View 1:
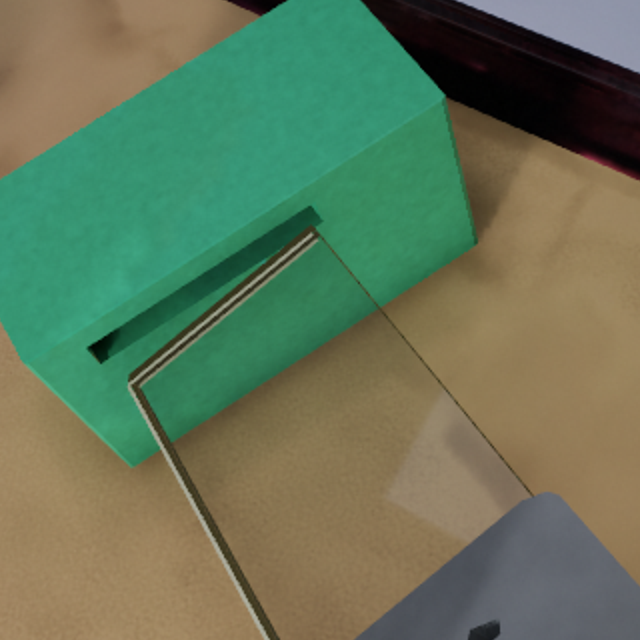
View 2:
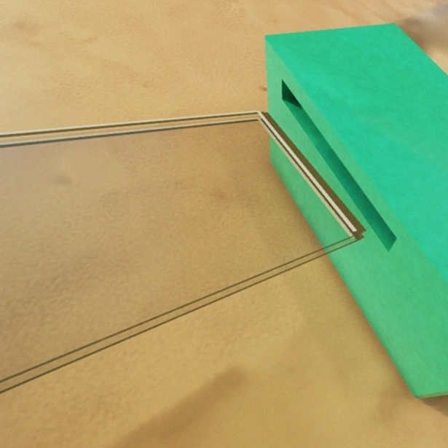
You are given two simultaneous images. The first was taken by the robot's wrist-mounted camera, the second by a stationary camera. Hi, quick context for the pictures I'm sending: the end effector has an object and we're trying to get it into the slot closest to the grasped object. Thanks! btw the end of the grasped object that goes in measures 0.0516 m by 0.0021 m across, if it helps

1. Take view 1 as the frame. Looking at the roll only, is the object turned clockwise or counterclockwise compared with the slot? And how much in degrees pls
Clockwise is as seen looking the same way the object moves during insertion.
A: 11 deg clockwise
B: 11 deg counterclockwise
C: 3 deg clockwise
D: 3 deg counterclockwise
B
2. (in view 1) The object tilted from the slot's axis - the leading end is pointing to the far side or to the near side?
Far side
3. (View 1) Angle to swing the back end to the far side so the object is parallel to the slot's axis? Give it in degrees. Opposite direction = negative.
8
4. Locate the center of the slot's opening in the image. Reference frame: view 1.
[207, 283]
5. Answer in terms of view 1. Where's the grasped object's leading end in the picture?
[219, 302]
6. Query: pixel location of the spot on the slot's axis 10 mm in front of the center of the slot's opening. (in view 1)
[228, 315]
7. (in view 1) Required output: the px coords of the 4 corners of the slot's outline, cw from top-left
[85, 348], [315, 201], [323, 221], [100, 364]
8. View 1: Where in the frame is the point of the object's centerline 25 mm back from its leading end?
[269, 377]
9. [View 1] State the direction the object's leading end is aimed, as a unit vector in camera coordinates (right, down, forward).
[-0.49, -0.69, 0.53]
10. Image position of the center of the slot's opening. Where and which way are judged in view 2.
[330, 158]
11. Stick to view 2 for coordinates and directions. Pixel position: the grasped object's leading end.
[310, 164]
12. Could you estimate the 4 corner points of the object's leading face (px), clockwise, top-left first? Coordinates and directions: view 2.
[266, 111], [371, 229], [368, 235], [266, 118]
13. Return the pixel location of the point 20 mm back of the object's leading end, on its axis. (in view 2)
[227, 182]
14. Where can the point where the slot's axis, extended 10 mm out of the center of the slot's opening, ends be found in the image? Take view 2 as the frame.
[294, 169]
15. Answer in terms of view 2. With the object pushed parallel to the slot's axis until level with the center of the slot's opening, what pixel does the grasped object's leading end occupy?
[330, 158]
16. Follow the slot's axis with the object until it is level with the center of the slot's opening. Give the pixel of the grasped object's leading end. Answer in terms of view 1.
[207, 284]
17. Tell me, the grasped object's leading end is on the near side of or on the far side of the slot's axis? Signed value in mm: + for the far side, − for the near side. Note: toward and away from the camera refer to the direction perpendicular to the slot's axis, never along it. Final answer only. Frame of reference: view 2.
0.2
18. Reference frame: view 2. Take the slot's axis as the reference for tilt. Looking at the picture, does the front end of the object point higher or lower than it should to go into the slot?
lower
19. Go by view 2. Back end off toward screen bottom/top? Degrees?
Toward screen top, 5°
